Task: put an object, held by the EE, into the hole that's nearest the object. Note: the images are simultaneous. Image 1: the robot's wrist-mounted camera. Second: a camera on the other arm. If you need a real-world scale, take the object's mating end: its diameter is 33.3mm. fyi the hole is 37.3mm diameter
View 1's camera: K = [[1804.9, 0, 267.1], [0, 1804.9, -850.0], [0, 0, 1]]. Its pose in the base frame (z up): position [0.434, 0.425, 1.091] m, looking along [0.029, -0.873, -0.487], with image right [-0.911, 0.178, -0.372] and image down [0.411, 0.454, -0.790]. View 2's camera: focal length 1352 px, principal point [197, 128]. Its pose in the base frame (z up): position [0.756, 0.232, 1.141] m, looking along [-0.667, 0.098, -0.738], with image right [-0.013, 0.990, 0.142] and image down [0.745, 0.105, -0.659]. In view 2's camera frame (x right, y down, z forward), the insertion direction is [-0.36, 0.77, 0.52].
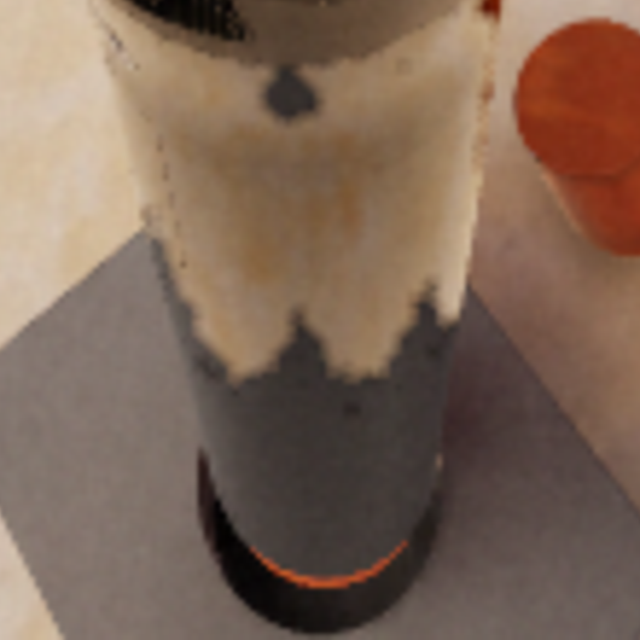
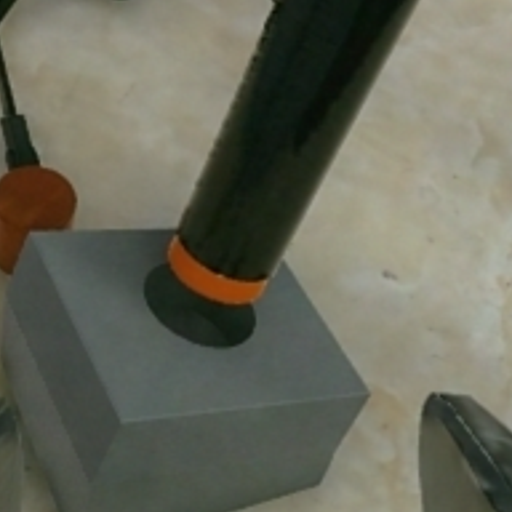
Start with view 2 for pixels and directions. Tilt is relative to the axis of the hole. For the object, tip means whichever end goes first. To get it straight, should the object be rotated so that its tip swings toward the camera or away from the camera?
Away from the camera

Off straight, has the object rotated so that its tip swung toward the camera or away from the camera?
Toward the camera

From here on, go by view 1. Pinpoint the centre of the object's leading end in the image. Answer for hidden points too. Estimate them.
[324, 454]

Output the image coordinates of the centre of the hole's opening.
[319, 477]

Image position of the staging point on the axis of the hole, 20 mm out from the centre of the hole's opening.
[307, 441]

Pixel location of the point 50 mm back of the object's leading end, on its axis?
[317, 346]

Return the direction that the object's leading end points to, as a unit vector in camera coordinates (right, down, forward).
[0.04, 0.75, 0.66]

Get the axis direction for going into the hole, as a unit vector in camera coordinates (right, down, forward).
[0.10, 0.74, 0.66]

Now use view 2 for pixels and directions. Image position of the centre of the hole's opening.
[200, 303]

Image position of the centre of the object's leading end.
[215, 271]

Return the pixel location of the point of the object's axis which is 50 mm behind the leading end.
[278, 139]

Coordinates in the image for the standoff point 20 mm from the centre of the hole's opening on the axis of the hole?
[223, 256]

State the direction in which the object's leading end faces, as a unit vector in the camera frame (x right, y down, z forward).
[-0.36, 0.81, 0.47]

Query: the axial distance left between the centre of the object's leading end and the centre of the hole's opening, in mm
12.4 mm

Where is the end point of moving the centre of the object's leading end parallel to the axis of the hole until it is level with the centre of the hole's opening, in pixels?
[200, 300]

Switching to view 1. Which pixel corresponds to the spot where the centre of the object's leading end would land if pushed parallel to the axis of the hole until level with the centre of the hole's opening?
[330, 476]
